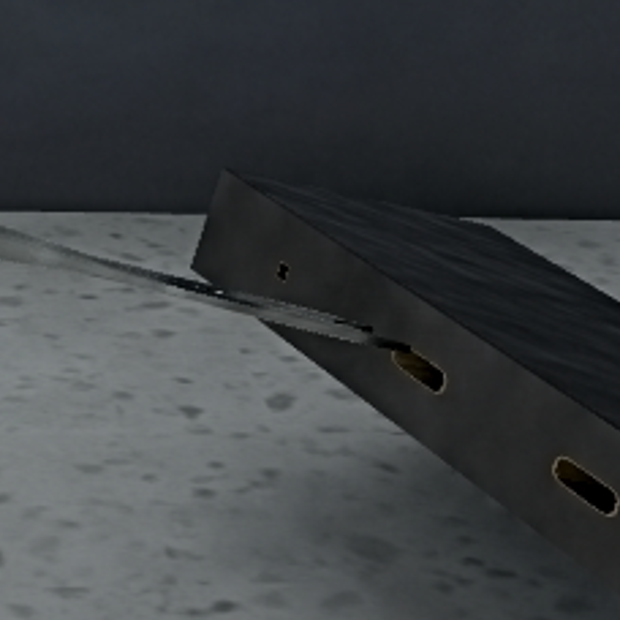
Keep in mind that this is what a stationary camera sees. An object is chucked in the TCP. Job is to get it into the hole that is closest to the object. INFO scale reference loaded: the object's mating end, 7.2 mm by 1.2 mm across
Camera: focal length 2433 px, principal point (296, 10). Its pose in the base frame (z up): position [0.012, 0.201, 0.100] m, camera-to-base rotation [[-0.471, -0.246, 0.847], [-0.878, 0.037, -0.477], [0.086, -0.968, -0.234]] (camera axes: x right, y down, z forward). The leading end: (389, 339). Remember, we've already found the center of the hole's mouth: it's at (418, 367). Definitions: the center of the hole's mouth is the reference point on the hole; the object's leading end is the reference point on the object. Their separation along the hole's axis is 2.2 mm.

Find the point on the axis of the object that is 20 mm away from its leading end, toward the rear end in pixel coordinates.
(199, 292)
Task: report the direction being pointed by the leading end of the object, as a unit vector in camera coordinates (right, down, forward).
[0.80, 0.27, 0.54]
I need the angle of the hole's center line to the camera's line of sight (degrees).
54°
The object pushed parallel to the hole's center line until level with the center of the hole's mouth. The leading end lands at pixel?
(409, 343)
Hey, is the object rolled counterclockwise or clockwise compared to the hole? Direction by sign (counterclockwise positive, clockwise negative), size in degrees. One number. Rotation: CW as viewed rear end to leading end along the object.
6
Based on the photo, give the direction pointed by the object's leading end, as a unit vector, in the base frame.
[0.02, -0.95, -0.32]
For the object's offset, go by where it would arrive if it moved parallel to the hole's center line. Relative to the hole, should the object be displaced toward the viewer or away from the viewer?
Toward the viewer
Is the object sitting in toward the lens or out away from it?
out
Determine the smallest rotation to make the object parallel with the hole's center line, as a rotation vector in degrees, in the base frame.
[-3, 0, -1]
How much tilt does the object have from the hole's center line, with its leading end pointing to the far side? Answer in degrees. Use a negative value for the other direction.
2
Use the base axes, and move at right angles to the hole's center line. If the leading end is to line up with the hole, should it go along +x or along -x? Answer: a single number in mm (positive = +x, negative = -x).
-2.4
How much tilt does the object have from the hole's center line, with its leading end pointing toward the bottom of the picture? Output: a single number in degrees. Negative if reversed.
3
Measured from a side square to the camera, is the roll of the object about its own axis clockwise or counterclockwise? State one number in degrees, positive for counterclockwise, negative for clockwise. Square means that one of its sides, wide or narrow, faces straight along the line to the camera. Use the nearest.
-7
